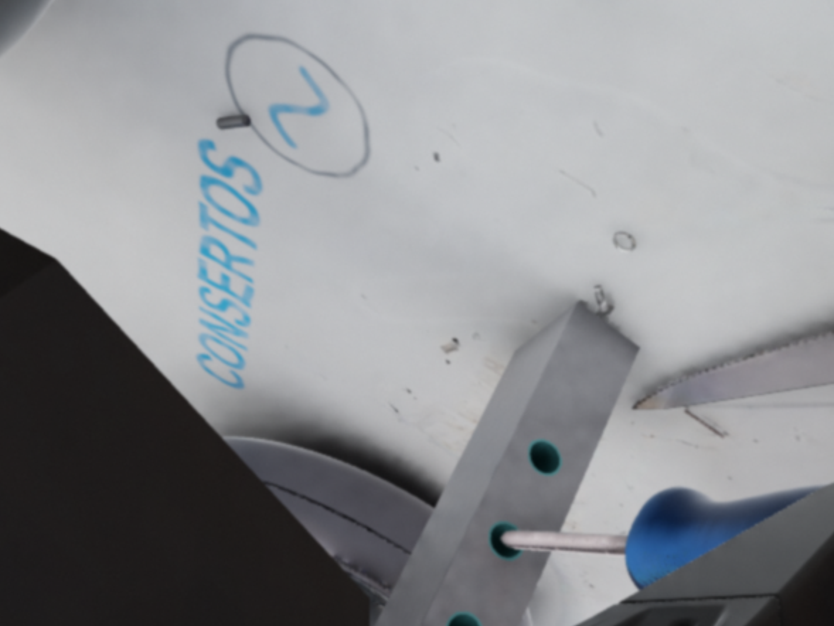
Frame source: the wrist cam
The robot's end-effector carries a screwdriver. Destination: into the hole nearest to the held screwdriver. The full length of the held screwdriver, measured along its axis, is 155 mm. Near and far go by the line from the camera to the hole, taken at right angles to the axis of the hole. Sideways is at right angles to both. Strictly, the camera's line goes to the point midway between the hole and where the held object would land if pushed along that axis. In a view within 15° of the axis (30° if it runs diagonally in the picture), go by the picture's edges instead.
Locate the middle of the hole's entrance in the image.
[506, 540]
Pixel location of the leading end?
[501, 538]
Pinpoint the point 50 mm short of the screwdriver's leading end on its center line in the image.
[614, 547]
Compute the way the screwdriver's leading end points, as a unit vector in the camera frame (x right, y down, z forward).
[-0.50, 0.02, 0.86]
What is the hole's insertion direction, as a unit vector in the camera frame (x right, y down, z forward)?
[-0.50, 0.26, 0.83]
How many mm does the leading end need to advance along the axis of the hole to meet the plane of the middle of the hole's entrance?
2 mm
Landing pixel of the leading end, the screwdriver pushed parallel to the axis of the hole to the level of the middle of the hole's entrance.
[497, 540]
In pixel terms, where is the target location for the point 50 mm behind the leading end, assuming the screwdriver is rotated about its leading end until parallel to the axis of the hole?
[612, 485]
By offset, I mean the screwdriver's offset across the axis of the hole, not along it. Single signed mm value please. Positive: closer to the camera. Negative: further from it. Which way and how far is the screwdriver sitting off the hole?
2
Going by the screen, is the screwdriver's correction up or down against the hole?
The correction is down on the screen.
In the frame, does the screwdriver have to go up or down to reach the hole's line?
It has to go down in the frame.
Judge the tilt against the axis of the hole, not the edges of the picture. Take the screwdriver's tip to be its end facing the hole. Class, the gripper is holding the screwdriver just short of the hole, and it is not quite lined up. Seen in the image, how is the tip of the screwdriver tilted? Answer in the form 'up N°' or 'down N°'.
up 13°
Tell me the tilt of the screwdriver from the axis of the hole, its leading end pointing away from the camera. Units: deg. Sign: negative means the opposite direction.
6
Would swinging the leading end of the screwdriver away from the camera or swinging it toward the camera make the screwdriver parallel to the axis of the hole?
toward
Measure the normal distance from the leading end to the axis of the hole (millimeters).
2 mm
